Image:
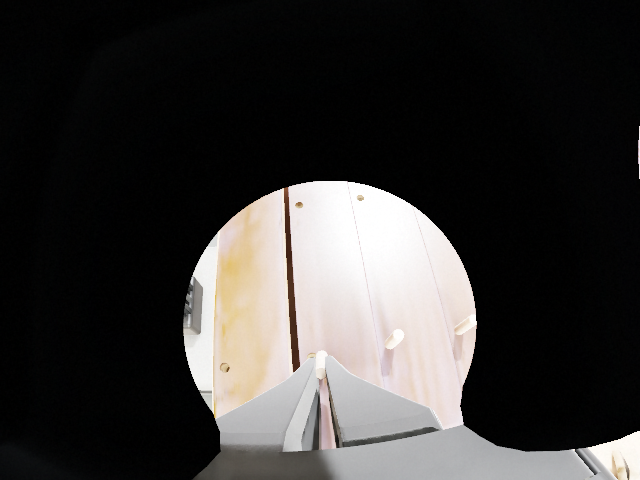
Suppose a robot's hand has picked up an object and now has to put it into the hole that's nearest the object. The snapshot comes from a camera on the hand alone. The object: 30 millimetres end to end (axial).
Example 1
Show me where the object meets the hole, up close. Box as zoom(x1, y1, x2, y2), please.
zoom(280, 290, 380, 390)
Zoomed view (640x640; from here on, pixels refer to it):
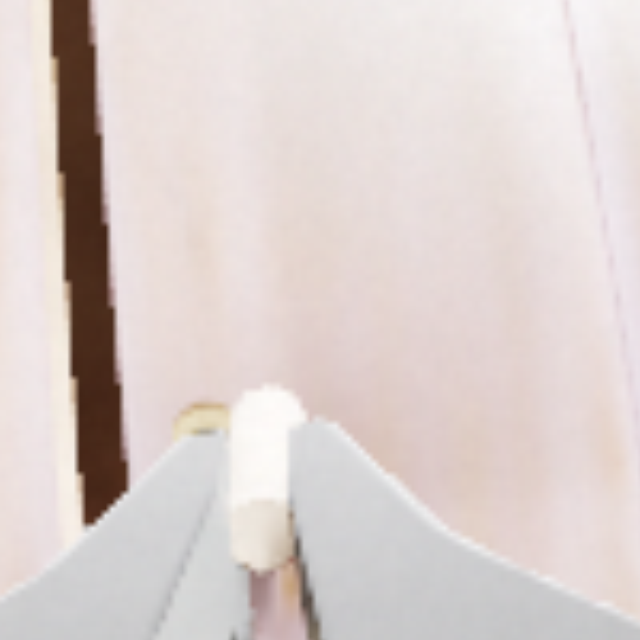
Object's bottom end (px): (268, 420)
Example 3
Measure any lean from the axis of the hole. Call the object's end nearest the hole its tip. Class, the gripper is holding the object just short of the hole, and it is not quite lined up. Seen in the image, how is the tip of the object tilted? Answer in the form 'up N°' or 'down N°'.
up 24°
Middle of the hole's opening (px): (206, 433)
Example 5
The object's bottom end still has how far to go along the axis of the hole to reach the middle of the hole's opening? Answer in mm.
Hard to tell from nearly end-on: about 1 to 18 mm. A side view would settle it.
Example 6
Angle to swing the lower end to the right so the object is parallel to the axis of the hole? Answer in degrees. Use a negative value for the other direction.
-1
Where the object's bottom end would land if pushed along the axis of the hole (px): (267, 429)
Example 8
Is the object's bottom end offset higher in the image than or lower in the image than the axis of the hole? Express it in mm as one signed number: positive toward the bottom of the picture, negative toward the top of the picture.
-0.3
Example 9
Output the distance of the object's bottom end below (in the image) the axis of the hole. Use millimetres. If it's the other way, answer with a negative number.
-0.3
